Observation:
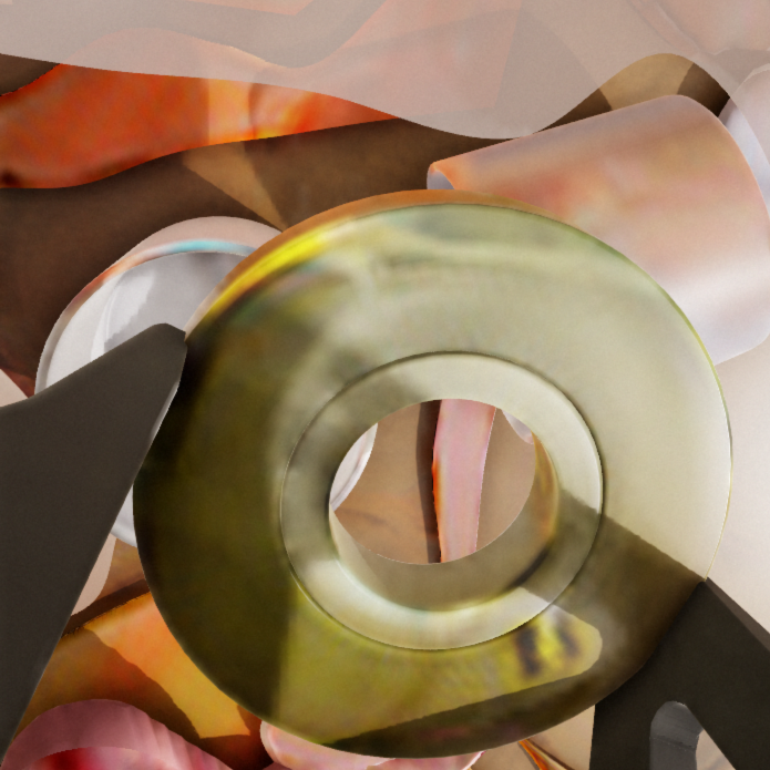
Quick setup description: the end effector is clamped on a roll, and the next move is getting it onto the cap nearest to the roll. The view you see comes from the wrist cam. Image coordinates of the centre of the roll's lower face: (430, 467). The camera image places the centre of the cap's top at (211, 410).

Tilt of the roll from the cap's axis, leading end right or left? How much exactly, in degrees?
right, 1°
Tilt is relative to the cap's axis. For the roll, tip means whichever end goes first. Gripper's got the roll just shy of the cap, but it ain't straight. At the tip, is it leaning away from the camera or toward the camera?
Toward
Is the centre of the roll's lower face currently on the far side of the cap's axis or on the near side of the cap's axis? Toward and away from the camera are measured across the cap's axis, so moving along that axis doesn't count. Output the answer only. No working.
near side
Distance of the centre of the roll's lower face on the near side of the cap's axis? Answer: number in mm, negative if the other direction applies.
0.6
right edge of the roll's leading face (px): (697, 435)
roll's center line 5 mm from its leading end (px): (438, 487)
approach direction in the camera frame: [-0.15, -0.28, 0.95]
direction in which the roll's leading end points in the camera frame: [-0.14, -0.31, 0.94]
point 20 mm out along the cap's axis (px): (201, 468)
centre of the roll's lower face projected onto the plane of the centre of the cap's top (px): (396, 384)
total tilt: 2°
